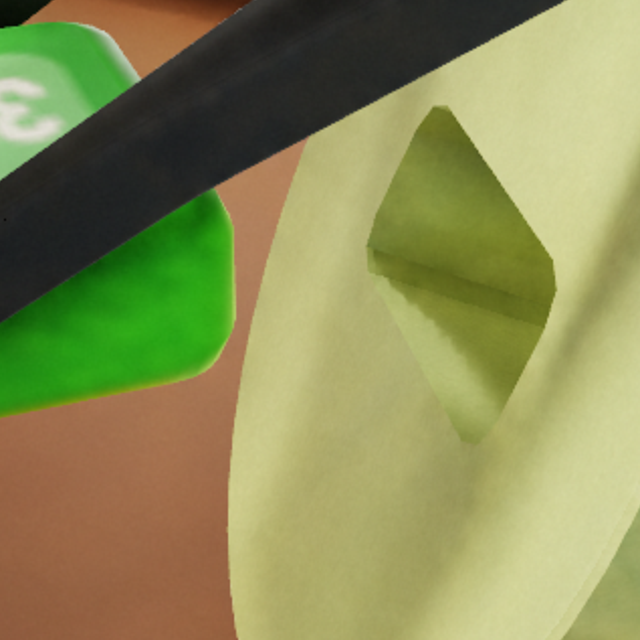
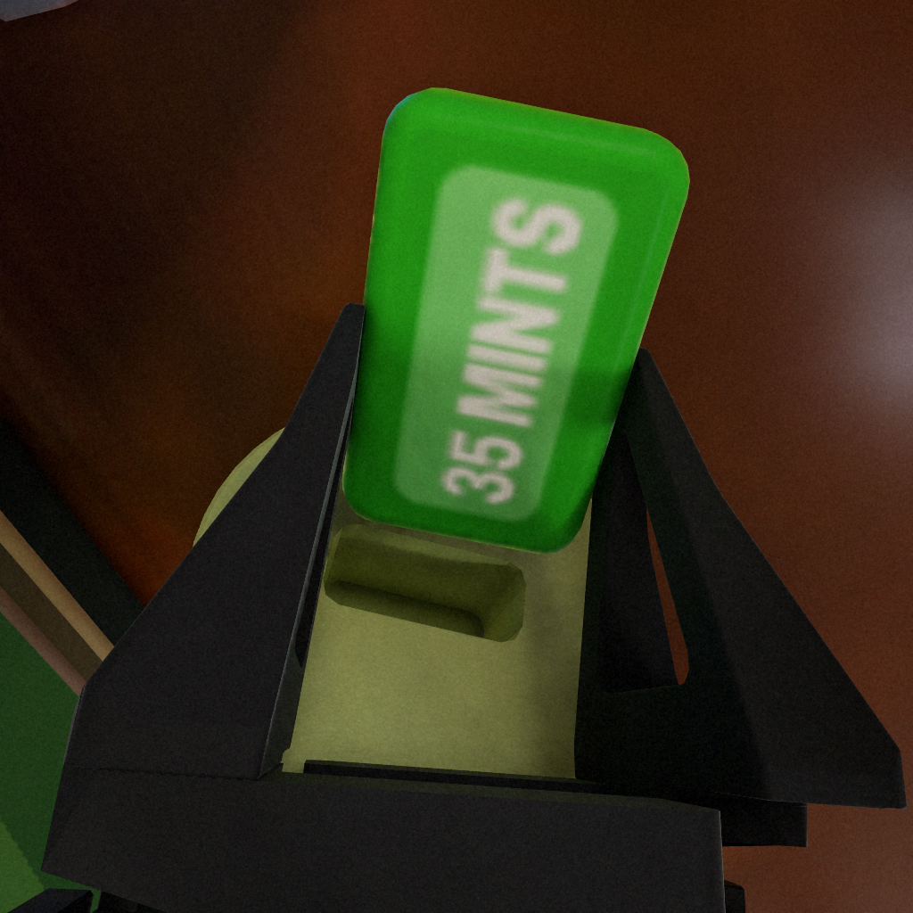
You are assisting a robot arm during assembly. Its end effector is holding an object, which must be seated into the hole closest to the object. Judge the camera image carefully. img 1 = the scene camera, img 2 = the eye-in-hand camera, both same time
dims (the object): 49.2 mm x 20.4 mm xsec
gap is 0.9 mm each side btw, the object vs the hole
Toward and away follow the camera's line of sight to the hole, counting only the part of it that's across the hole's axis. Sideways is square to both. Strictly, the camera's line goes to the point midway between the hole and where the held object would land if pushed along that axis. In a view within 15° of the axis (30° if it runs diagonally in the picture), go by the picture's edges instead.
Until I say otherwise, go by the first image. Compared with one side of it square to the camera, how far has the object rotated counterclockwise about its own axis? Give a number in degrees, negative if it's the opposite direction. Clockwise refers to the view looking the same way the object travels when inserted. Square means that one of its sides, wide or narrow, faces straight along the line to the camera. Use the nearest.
-30

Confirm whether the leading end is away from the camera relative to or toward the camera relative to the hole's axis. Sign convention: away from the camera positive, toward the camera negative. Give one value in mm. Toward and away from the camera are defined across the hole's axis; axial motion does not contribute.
-1.5

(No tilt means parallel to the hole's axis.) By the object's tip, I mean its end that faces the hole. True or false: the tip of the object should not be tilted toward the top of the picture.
True

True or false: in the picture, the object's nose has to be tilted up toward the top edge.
False

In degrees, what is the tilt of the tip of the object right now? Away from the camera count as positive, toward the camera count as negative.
-2°

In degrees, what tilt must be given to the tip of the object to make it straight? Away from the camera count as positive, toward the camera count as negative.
+2°

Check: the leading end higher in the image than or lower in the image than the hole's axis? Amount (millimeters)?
lower, 0.6 mm

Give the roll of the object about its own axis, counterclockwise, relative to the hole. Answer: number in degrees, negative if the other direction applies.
-3

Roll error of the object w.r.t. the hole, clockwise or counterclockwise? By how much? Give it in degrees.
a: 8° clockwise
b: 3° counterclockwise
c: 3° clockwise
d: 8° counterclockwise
c
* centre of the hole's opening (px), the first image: (454, 266)
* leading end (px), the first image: (178, 181)
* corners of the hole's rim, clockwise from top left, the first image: (435, 88), (568, 282), (475, 465), (357, 252)
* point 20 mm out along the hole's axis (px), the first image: (291, 212)
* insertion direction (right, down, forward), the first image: [0.84, 0.27, 0.47]
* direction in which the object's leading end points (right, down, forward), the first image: [0.90, -0.19, 0.39]
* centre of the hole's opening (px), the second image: (428, 582)
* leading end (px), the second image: (457, 519)
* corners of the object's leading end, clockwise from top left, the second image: (366, 479), (554, 516), (557, 564), (349, 523)
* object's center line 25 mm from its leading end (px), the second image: (479, 416)
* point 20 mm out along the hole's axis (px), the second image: (448, 548)
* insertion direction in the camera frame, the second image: [-0.26, 0.52, 0.81]
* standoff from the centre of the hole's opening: 33.4 mm
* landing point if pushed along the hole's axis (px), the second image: (422, 580)
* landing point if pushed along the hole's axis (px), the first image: (458, 272)

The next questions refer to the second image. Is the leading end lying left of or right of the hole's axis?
left

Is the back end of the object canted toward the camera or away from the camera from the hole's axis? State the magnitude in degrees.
away, 23°

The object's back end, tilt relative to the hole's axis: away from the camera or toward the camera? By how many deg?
away, 23°
